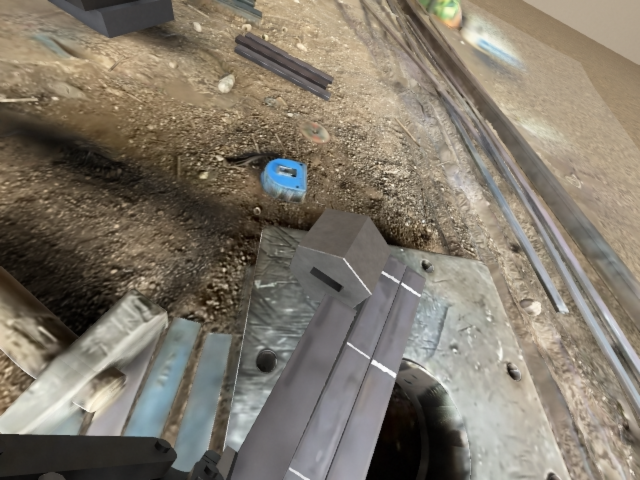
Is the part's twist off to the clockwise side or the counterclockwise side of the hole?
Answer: counterclockwise

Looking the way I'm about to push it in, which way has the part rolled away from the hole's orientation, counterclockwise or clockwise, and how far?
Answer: Counterclockwise, 7°.

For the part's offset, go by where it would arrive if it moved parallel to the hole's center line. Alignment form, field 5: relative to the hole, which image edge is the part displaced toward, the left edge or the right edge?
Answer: Right edge

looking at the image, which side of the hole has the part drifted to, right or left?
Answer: right
